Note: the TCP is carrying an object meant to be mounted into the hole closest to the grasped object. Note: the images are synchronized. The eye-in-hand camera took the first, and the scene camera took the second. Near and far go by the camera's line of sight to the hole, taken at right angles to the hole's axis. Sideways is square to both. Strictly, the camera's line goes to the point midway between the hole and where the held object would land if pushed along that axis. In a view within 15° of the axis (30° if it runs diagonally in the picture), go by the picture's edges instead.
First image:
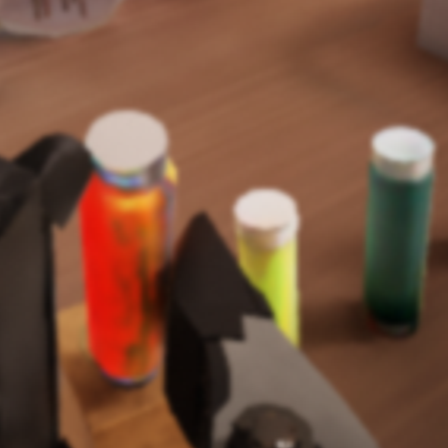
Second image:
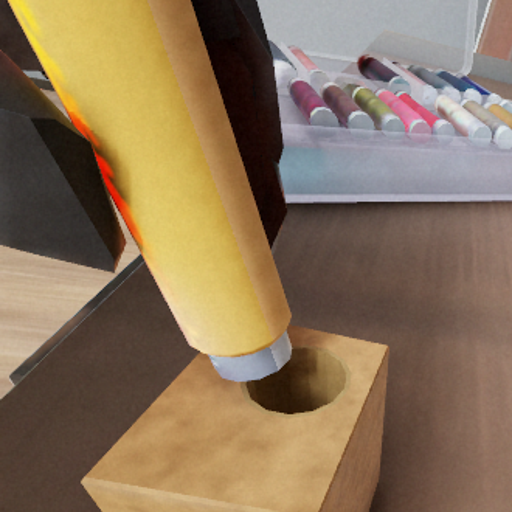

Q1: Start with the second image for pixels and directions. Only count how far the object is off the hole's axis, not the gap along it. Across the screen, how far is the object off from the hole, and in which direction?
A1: 6 mm to the left

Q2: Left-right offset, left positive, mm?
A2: 6 mm

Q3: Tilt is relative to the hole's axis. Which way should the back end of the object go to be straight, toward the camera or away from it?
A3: Toward the camera, by 6°.

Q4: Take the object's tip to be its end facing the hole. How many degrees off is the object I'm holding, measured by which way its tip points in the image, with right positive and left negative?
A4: 9°

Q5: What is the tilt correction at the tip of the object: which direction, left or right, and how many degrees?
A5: Left, 9°

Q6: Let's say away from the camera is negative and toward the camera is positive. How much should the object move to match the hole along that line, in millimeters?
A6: +5 mm

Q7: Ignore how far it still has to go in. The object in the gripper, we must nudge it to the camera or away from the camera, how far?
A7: To the camera, 5 mm.
